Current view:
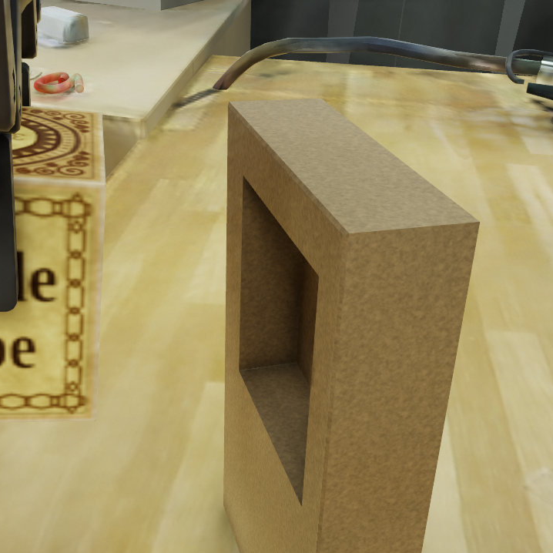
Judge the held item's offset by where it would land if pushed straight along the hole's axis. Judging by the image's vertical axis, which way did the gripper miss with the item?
Up

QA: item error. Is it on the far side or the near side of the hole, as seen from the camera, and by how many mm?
Far side, 11.9 mm

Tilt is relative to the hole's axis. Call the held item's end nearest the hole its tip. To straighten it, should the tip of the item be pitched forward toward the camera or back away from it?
The tip should be pitched back away from the camera.

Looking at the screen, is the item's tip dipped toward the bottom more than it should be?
Yes
